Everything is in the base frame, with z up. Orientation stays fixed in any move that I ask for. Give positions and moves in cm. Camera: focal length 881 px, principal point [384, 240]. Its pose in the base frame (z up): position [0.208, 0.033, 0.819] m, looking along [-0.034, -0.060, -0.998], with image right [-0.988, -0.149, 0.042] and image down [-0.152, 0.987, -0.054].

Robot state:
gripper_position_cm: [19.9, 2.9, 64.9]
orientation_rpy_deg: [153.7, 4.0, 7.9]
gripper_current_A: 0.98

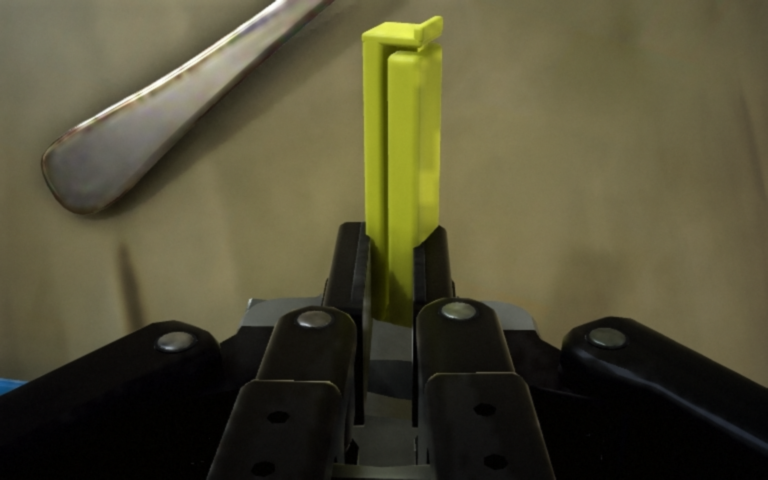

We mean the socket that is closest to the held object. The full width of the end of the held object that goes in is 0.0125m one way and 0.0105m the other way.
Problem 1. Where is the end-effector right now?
[19.9, 2.9, 64.9]
